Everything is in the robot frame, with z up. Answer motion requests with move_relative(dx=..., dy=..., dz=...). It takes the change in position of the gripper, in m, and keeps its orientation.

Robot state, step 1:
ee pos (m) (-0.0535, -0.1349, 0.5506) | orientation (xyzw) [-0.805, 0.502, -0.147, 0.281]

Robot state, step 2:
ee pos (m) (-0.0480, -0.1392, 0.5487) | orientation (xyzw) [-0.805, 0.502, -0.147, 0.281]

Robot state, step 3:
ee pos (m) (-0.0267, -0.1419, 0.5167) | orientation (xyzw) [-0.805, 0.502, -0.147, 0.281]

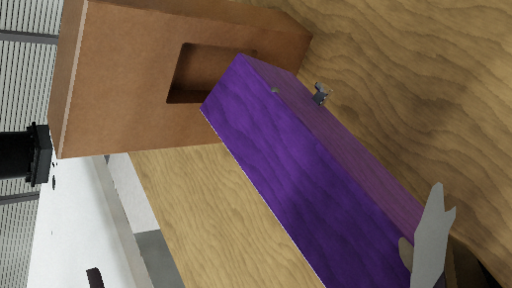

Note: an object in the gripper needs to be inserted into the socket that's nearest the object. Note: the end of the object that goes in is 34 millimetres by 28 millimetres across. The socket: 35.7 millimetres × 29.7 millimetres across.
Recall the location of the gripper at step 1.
(-0.0535, -0.1349, 0.5506)
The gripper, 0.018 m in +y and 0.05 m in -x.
move_relative(dx=-0.0500, dy=0.0180, dz=0.0000)
